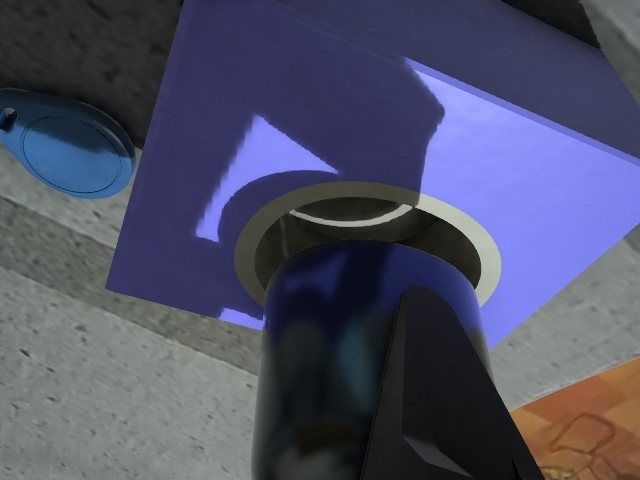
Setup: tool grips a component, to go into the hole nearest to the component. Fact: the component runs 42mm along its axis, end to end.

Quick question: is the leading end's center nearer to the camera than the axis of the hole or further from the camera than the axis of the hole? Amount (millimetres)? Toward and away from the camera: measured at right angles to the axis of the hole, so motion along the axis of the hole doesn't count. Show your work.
Leading end at (371, 305), hole at (367, 273)
Gap along the axis ≈ 5.8 mm
Pushed straight in, it lands at (370, 279)
Its miss has a component of 6.3 px further from the camera
Scale that way ≈ 3.62 px/mm
Offset = 6.3 / 3.62 = 1.7 mm
Answer: Further, 1.7 mm
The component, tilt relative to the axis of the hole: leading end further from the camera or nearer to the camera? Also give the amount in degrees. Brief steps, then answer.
Leading end at (371, 305)
10 mm back along its center line: (374, 354)
If it were straight, that would be at (374, 354)
The difference has a component of 0.4 px nearer to the camera
At about 3.43 px/mm, that's 0.4 / 3.43 = 0.1 mm
Its tail end leans asin(0.1 / 10) = 1° that way, so its leading end points further from the camera
Answer: Further, 1 degree
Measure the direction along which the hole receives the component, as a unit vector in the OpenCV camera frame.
[0.01, -0.72, 0.70]
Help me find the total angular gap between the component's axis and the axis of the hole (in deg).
1 degree
